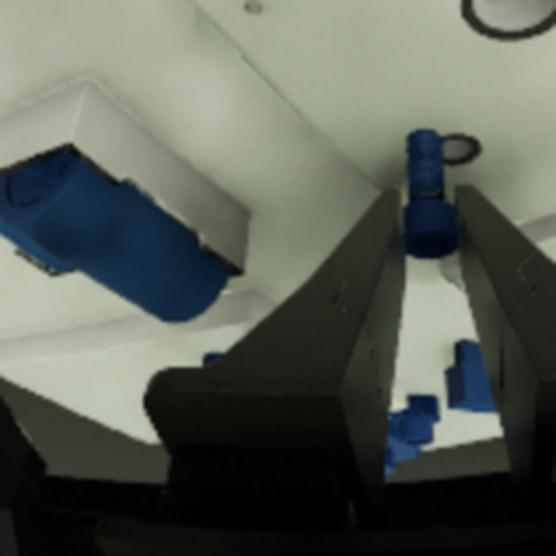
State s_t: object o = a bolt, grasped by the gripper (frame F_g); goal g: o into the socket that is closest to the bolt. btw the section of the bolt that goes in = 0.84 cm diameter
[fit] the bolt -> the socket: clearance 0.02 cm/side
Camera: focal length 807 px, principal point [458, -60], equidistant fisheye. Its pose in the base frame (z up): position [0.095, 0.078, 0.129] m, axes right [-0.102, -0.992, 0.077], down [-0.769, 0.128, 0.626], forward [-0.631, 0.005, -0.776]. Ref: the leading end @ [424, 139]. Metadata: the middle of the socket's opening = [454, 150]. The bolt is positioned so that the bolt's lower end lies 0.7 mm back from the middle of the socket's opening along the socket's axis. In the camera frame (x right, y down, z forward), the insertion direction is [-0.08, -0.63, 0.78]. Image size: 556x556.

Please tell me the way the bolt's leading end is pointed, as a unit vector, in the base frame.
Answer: [-0.02, 0.00, -1.00]
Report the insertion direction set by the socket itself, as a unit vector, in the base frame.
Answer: [0.00, 0.00, -1.00]
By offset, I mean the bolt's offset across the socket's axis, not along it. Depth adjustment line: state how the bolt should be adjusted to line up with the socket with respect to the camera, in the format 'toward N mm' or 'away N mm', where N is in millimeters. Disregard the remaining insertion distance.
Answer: away 6.3 mm
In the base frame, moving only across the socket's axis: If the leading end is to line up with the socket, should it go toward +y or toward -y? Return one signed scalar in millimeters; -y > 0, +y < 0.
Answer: +6.3
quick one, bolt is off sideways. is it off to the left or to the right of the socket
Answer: to the left
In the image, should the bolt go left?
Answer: No
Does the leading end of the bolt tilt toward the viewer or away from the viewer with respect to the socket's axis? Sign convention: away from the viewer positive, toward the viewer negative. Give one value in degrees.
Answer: +1
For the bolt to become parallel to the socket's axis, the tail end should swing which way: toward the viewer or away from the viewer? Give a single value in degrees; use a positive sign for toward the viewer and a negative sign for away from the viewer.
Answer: -1
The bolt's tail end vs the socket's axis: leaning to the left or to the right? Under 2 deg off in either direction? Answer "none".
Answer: none
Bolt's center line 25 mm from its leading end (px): [430, 230]
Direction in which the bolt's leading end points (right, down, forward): [-0.08, -0.61, 0.79]
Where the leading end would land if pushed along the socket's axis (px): [424, 136]
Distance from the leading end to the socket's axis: 9.3 mm
